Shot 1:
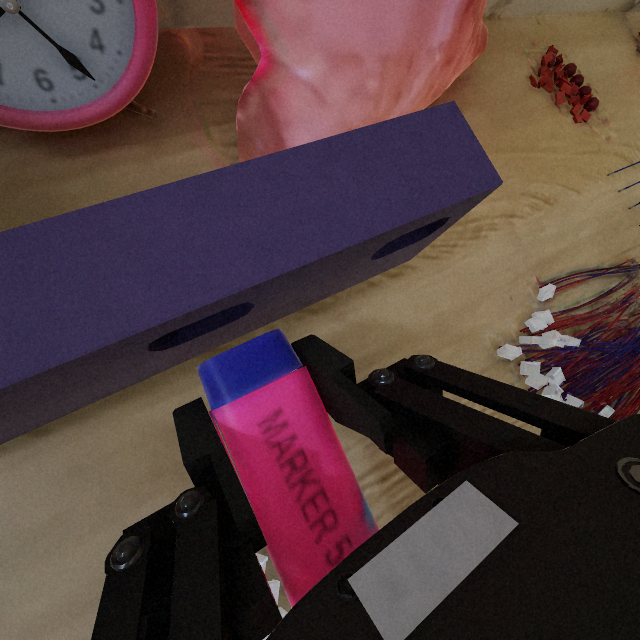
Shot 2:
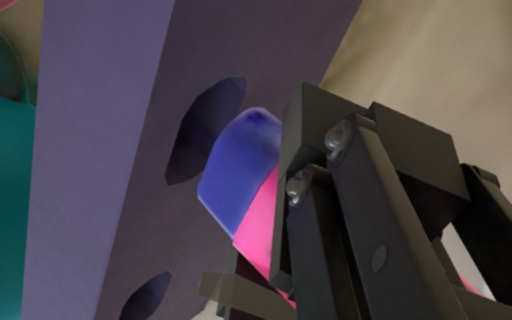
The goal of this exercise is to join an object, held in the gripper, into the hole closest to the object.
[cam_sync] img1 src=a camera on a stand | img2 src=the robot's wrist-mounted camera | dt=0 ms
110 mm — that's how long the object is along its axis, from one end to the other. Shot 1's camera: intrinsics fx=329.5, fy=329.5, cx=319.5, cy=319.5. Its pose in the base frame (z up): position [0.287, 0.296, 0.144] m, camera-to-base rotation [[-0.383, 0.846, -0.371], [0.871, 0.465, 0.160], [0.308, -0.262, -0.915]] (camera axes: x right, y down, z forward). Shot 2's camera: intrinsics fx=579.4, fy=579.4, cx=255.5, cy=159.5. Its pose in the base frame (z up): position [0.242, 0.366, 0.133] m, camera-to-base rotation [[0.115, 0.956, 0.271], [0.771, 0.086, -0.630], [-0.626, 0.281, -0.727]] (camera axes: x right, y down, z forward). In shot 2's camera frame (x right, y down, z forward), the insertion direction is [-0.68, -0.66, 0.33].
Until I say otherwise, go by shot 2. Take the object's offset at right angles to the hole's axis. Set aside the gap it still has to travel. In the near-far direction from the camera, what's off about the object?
It's too near the camera.
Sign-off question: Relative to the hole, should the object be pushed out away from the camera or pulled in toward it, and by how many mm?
Out away from the camera, 8 mm
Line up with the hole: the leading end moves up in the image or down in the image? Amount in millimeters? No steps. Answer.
0 mm
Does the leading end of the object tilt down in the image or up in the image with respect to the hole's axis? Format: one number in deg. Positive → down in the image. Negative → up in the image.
0
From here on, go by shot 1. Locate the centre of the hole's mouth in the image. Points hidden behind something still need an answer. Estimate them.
[203, 327]
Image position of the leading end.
[240, 347]
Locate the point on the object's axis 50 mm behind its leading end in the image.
[328, 533]
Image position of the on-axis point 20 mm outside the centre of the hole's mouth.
[235, 395]
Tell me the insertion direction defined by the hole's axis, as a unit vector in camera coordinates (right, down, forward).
[-0.45, -0.89, 0.10]
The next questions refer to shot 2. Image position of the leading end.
[229, 154]
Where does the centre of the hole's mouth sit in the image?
[205, 133]
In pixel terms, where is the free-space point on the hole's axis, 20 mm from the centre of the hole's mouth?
[273, 201]
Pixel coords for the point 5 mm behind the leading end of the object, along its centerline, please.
[247, 172]
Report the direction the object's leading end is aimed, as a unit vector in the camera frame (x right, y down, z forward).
[-0.68, -0.66, 0.32]
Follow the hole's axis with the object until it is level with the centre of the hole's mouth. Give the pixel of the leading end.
[194, 120]
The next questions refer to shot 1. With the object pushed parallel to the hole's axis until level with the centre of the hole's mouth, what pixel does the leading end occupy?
[224, 313]
